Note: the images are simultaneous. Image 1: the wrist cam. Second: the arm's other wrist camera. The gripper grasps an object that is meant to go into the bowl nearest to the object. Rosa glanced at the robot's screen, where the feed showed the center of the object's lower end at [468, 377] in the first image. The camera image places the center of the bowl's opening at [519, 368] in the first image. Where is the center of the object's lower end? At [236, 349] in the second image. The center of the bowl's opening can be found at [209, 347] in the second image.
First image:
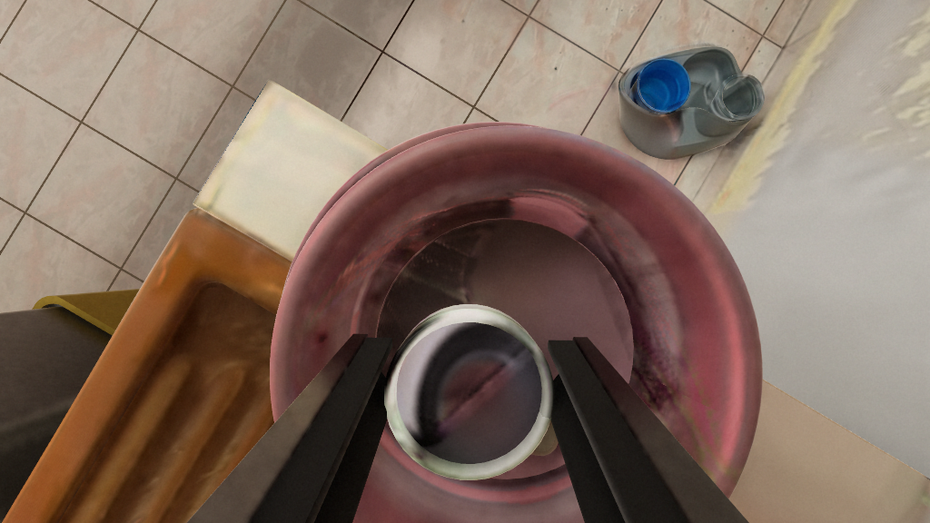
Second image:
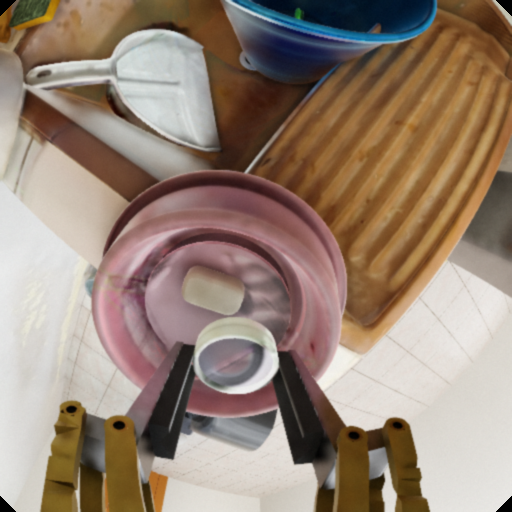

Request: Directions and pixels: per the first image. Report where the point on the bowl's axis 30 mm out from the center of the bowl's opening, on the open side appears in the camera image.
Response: [539, 403]

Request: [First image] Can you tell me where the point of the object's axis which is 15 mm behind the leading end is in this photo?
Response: [469, 395]

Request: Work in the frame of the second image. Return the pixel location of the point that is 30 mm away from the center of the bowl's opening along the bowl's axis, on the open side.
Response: [201, 383]

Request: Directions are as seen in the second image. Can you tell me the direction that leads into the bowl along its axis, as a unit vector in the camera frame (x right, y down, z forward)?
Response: [-0.02, -0.32, 0.95]

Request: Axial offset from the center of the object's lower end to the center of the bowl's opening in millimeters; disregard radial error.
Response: 1.7 mm

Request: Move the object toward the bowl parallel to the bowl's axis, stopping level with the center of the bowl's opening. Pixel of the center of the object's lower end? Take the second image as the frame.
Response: [236, 347]

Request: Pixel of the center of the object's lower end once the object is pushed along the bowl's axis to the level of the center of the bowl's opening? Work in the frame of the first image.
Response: [468, 375]

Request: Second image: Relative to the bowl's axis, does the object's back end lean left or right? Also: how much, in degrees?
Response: right, 1°

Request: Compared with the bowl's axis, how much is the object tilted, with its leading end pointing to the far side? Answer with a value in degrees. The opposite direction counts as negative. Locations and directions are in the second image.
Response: 1

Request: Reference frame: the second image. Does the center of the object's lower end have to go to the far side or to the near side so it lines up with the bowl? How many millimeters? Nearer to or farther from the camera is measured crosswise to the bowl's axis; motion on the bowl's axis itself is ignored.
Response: far side, 3.8 mm

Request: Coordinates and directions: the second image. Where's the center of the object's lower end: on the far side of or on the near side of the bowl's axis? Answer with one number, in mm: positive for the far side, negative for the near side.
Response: -3.8

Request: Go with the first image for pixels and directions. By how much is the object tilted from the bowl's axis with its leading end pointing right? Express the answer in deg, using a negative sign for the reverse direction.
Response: 1
